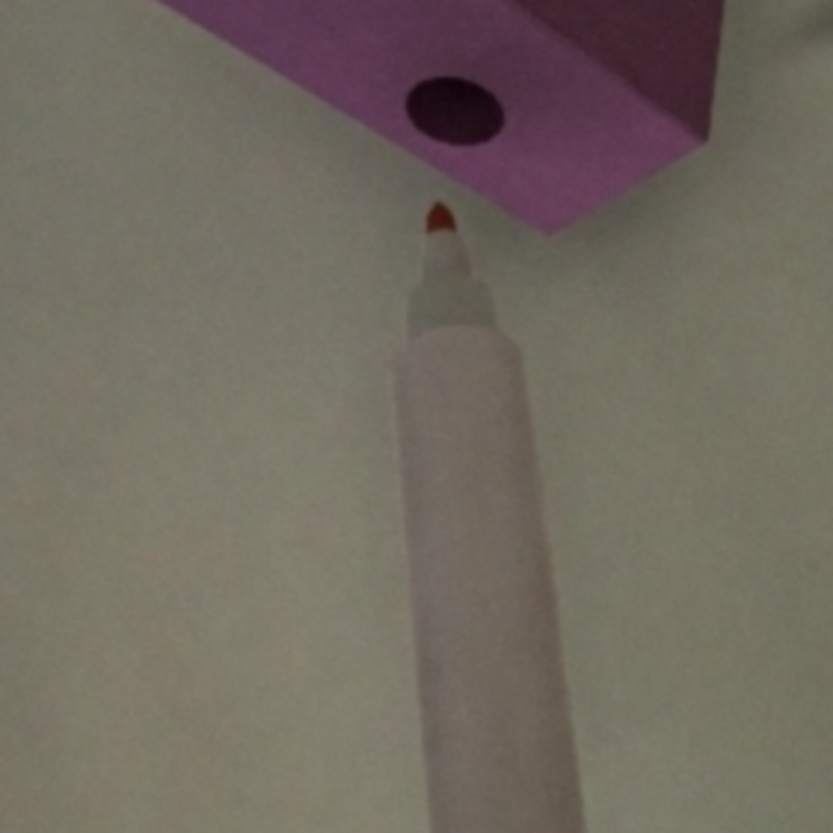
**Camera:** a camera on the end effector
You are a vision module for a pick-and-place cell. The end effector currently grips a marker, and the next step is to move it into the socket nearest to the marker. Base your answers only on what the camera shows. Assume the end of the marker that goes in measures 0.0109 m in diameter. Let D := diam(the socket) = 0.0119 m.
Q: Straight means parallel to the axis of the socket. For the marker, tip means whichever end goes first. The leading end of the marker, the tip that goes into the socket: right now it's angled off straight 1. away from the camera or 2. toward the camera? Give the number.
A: 1
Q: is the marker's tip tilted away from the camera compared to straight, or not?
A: yes
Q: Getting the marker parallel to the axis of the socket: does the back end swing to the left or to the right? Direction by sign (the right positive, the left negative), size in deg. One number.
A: -12.2
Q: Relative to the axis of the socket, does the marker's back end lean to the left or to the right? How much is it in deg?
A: right, 12.2 degrees
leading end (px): (438, 205)
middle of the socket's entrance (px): (454, 112)
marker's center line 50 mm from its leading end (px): (480, 581)
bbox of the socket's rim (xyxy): [405, 76, 504, 146]
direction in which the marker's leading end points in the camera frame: [-0.09, -0.91, 0.39]
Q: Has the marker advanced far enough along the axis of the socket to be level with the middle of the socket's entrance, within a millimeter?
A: no
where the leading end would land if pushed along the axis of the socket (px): (454, 108)
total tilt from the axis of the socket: 16.6 degrees
